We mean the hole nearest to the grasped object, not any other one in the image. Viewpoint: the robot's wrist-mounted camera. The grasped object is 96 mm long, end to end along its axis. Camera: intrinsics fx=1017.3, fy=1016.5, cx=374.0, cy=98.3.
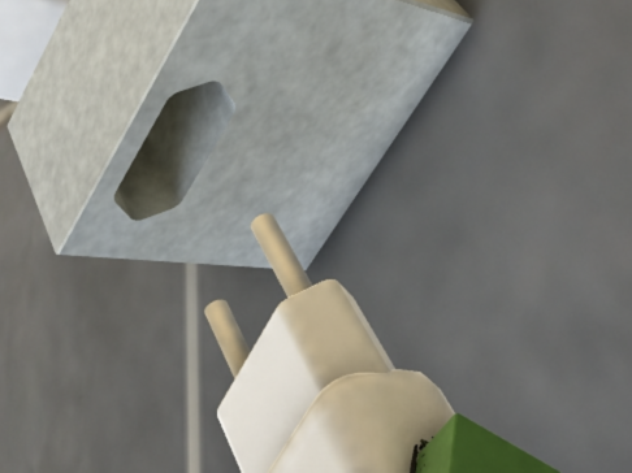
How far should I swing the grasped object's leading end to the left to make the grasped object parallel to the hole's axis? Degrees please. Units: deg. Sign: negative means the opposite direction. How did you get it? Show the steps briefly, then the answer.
Leading end at (238, 266)
30 mm back along its center line: (320, 428)
If it were straight, that would be at (324, 425)
The difference has a component of 5.2 px to the left
At about 7.64 px/mm, that's 5.2 / 7.64 = 0.7 mm
Its tail end leans asin(0.7 / 30) = 1° that way, so its leading end points to the right
Final answer: 1
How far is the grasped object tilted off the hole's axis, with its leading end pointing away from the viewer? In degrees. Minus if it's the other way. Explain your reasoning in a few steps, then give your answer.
If it were straight, the grasped object would be seen about 53° from end-on
It's seen about 54° from end-on
Its tail end leans 54 - 53 = 1° away from the viewer, so its leading end points toward the viewer
Final answer: -1
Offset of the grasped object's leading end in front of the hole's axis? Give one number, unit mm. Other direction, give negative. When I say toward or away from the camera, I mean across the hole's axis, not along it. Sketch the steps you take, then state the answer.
Leading end at (238, 266), hole at (174, 153)
Gap along the axis ≈ 33.0 mm
Pushed straight in, it lands at (166, 132)
Its miss has a component of 22.7 px toward the viewer
Scale that way ≈ 3.99 px/mm
Offset = 22.7 / 3.99 = 5.7 mm
Final answer: 5.7
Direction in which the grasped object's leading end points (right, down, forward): [-0.45, -0.61, 0.65]
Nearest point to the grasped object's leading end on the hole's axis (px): (246, 286)
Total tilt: 1°
